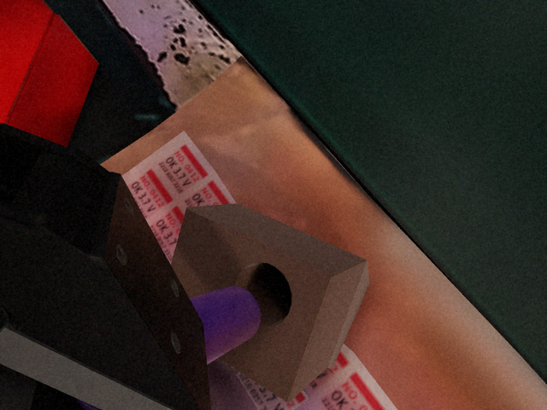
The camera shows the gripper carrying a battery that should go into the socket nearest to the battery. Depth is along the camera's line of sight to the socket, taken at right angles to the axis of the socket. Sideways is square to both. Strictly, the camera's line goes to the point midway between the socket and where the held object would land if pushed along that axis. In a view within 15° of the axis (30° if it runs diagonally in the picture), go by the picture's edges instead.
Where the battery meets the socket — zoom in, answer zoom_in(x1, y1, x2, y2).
zoom_in(120, 220, 290, 390)
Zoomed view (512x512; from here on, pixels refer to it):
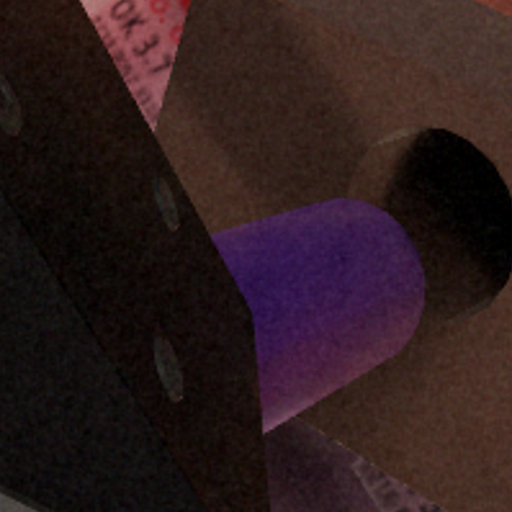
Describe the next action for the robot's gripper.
Swing the battery's back end 10 degrees to the far side, pivoting on its leading end. Move the battery 2.2 mm toward the top of the picture and 6.5 mm to the near side. Then guide it straight in.
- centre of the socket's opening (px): [428, 224]
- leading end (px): [349, 281]
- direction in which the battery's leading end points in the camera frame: [0.33, 0.04, 0.94]
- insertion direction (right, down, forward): [0.47, -0.04, 0.88]
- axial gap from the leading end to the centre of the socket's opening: 8.7 mm
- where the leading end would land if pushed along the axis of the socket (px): [391, 263]
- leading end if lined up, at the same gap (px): [388, 241]
